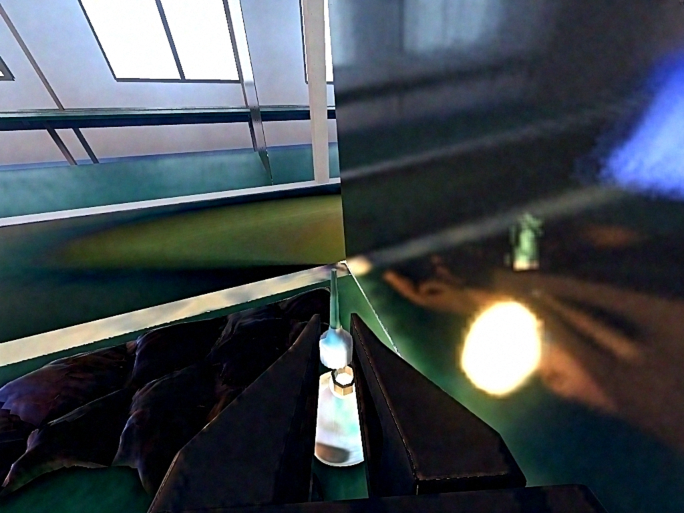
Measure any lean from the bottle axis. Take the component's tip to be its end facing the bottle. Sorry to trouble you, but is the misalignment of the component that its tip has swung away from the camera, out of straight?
No
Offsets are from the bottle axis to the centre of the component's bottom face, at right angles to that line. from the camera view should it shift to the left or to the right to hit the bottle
to the right
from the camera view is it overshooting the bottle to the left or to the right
to the left
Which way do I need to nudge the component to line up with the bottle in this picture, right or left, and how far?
Right, 4 mm
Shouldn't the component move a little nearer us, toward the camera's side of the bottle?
Yes
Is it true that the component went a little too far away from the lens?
Yes
